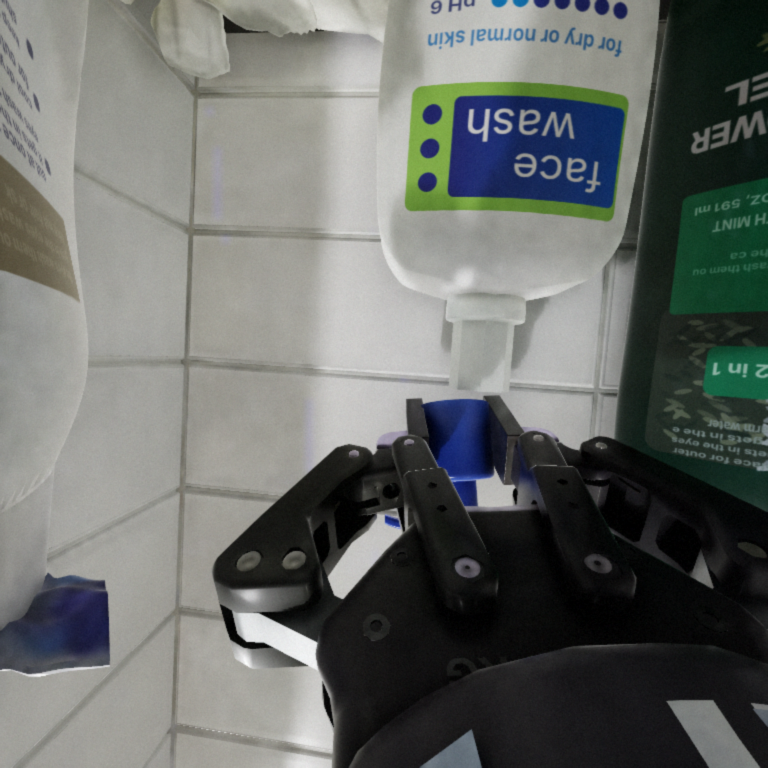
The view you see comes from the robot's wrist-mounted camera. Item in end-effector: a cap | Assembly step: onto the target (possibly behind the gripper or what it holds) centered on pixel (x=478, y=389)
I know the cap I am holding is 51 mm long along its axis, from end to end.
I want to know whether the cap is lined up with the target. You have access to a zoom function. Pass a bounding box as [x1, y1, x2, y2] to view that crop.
[370, 350, 530, 510]
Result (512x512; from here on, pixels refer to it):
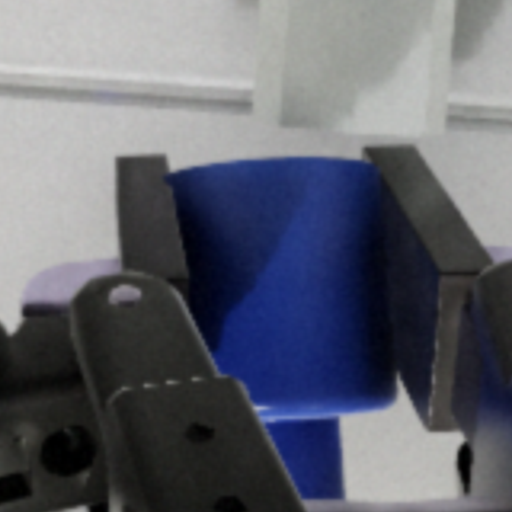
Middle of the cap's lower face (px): [266, 175]
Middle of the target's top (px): [346, 127]
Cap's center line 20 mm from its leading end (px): [277, 324]
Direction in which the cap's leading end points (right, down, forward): [-0.03, -0.98, 0.21]
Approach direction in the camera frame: [0.07, -1.00, -0.06]
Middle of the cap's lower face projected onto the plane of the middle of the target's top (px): [270, 121]
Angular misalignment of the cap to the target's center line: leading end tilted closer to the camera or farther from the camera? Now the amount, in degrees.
14° farther
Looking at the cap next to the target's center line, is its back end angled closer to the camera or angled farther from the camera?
Closer
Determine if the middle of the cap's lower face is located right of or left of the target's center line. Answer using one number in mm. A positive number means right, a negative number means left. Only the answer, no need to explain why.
-10
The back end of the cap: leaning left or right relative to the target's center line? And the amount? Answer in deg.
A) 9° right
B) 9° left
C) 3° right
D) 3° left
A
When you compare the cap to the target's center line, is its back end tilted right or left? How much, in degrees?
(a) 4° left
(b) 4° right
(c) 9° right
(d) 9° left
c
